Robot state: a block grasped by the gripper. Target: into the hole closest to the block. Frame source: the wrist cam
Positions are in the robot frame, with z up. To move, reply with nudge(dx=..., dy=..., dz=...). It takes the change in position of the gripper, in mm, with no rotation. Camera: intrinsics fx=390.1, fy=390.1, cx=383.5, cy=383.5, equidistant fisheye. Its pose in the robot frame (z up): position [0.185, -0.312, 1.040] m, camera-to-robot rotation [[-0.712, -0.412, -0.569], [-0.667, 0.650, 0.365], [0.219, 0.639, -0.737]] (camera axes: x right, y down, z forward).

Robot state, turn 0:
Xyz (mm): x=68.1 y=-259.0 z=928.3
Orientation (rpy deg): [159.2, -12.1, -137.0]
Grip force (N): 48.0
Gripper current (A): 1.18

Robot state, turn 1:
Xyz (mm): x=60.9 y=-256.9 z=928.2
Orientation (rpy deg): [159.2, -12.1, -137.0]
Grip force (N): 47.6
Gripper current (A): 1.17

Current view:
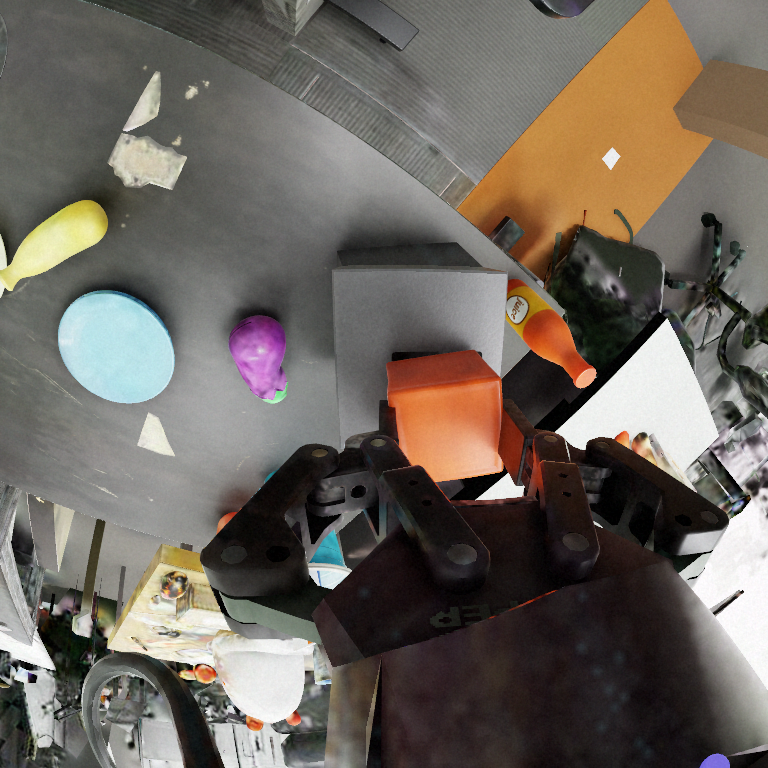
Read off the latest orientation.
[159.2, -12.1, -137.0]
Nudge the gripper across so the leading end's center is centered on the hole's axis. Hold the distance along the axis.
nudge(dx=-0.2, dy=-0.7, dz=0.0)
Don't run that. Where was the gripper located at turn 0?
x=68.1 y=-259.0 z=928.3
